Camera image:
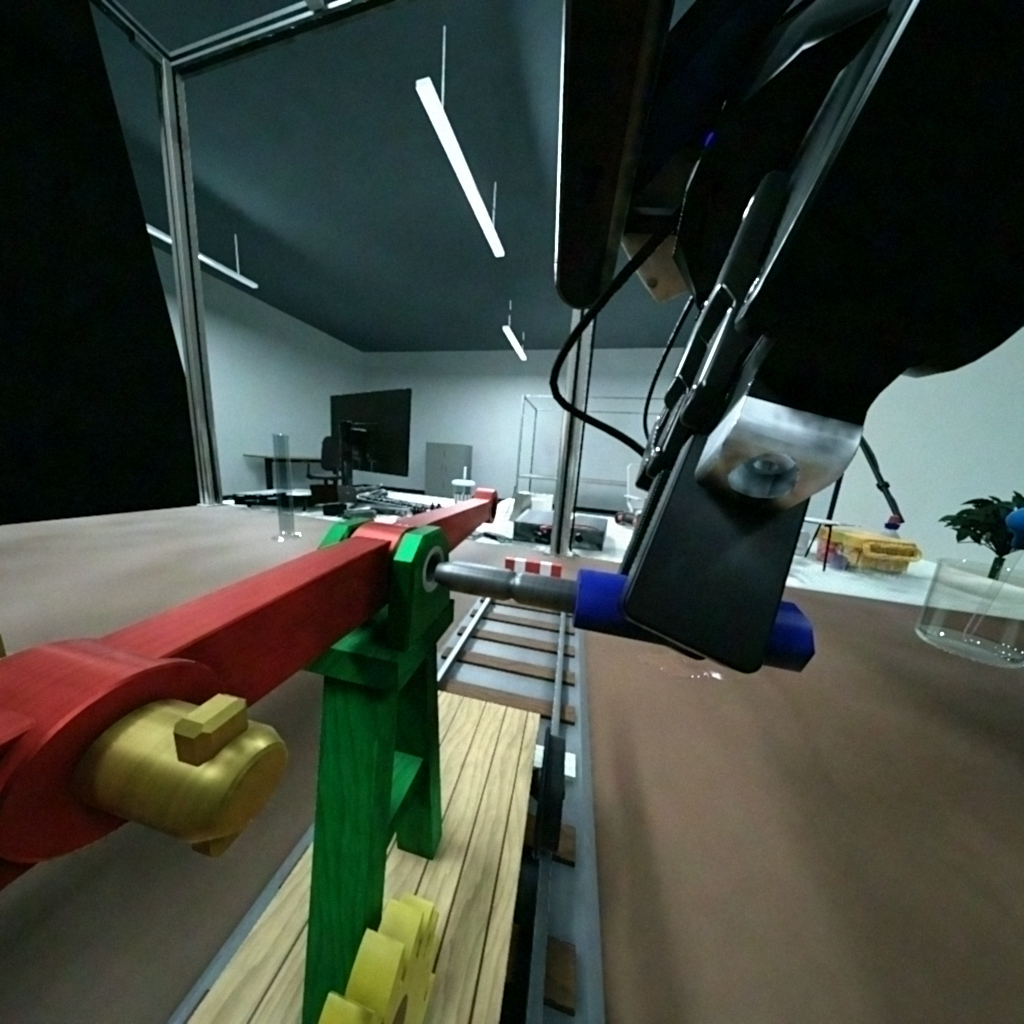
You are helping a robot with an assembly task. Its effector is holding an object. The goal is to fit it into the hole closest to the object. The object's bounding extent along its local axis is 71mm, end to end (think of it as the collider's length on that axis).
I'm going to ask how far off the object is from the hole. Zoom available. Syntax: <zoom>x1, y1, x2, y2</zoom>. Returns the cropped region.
<zoom>340, 450, 600, 710</zoom>
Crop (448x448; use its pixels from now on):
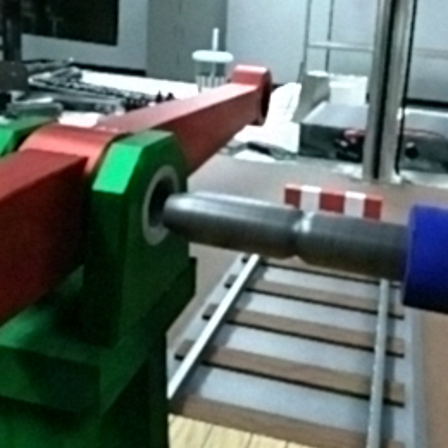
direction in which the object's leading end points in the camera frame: [-0.98, -0.13, 0.17]

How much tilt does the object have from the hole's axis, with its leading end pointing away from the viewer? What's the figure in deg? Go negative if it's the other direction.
-1
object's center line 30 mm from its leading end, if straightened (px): [395, 247]

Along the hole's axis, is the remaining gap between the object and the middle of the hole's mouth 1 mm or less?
no
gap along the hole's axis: 5.1 mm
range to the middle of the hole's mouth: 8.2 cm
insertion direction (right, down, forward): [-0.98, -0.11, 0.18]
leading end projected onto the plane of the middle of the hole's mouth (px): [134, 206]

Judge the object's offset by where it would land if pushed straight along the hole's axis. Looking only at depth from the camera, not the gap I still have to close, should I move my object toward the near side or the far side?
Toward the far side.

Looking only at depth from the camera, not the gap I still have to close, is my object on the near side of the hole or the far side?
It's on the near side.
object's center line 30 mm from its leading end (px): [394, 252]
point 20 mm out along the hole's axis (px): [288, 224]

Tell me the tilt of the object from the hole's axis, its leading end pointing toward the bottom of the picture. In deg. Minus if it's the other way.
-1

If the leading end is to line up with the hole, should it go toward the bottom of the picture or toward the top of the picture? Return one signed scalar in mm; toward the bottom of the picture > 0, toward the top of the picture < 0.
-0.8
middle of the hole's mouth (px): [160, 204]
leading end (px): [169, 211]
